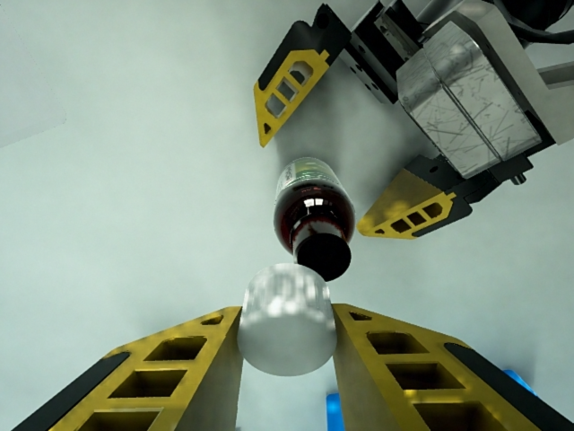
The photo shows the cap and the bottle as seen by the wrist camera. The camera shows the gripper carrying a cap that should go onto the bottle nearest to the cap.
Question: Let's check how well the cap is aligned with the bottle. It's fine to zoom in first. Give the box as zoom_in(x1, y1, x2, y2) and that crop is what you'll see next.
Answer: zoom_in(170, 191, 410, 431)
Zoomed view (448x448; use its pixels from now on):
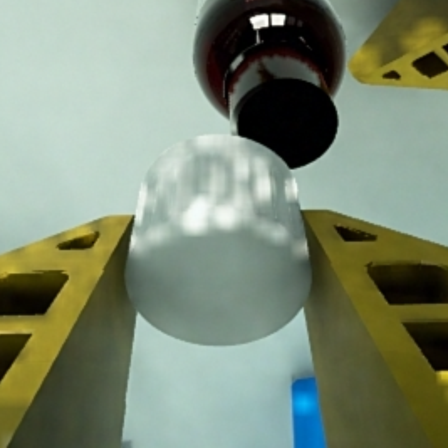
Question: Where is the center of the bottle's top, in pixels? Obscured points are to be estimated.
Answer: [284, 126]
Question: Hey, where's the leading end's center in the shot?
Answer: [218, 198]
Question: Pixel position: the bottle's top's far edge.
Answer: [287, 170]
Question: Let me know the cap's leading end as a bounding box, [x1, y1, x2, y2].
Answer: [140, 133, 297, 255]
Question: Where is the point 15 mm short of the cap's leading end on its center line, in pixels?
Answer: [218, 263]
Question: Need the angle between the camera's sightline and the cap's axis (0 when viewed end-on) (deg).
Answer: 42°
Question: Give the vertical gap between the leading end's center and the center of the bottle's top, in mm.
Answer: 25.4 mm
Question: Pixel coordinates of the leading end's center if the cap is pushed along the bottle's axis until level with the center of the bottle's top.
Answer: [219, 126]
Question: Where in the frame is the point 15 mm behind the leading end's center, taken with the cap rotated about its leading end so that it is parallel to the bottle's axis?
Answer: [218, 261]
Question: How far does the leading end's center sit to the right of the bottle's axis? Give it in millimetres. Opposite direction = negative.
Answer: -15.3
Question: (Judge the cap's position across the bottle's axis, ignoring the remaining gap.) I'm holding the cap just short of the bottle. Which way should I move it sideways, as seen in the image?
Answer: Right.
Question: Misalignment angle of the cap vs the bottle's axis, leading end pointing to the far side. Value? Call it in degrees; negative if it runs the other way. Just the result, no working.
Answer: -2
